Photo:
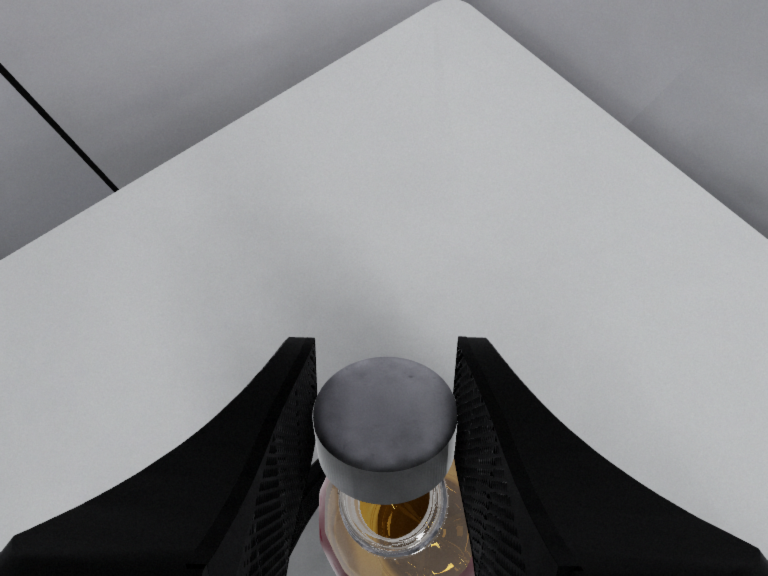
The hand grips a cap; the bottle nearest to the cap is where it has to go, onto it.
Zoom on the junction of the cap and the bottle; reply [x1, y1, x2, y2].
[280, 276, 580, 576]
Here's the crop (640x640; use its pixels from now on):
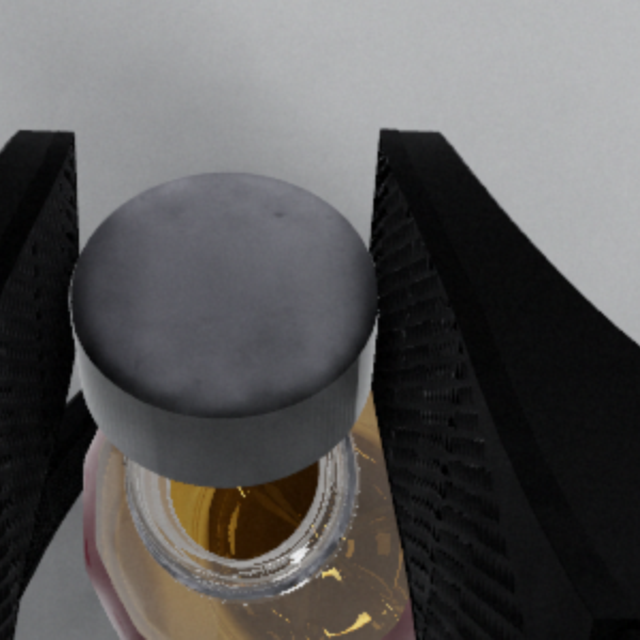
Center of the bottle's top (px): [229, 458]
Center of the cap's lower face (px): [226, 356]
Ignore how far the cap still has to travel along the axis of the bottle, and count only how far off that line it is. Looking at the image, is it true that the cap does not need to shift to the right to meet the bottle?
Yes
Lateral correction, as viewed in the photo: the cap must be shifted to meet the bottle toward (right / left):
Left
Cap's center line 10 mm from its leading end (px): [224, 292]
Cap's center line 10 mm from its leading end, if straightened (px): [213, 337]
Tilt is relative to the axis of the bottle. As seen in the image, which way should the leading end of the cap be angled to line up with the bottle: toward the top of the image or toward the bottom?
top
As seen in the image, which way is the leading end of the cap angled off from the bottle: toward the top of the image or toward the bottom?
bottom
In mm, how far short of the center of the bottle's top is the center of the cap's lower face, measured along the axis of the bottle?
Can't tell exactly when looking along the axis: probably 17 to 33 mm. A look from the side would settle it.
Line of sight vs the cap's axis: 37.1°
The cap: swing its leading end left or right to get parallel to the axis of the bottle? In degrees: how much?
5.0° right
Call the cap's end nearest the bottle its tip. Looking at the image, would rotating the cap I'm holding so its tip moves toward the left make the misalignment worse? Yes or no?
Yes
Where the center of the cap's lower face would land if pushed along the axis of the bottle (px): [251, 394]
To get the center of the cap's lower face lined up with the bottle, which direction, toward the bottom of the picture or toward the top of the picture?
Down
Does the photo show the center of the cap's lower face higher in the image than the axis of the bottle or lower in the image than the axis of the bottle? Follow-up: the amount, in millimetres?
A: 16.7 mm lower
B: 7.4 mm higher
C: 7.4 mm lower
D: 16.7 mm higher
B
